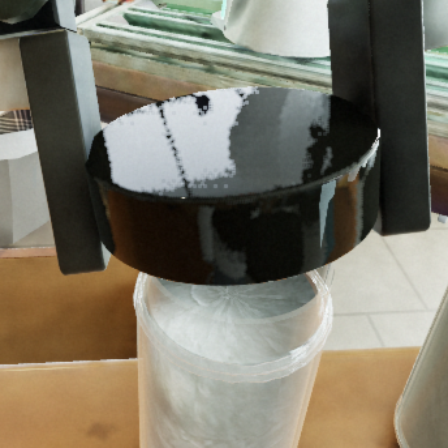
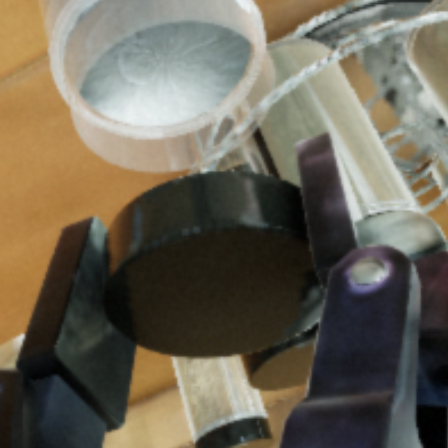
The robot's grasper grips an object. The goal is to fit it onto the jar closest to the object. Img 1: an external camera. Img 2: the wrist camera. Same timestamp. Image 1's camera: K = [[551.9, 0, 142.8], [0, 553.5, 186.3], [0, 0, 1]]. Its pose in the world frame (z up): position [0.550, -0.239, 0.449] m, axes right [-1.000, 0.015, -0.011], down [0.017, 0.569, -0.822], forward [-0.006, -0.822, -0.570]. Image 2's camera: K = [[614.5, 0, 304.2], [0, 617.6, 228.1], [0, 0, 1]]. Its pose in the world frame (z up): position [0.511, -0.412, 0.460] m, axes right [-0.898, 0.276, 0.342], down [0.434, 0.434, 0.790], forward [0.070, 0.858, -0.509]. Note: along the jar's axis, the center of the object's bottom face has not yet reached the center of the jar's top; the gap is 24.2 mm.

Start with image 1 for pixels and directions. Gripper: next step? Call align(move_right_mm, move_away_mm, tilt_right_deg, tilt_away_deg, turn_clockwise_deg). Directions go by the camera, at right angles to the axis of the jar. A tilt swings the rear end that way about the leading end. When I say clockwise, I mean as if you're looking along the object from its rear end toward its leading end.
align(1.9, 16.6, 9, -7, 0)
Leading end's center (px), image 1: (230, 203)
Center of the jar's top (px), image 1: (236, 250)
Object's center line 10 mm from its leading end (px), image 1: (226, 146)
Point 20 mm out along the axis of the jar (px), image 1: (245, 170)
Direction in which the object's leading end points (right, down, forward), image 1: [0.15, 0.89, 0.44]
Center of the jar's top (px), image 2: (178, 103)
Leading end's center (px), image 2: (220, 248)
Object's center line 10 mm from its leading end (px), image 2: (225, 290)
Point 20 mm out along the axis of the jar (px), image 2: (205, 180)
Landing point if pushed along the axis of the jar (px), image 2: (190, 158)
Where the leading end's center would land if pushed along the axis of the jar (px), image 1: (220, 307)

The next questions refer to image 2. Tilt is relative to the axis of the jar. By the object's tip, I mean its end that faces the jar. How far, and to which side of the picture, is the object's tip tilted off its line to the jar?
9° to the right

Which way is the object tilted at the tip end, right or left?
Right
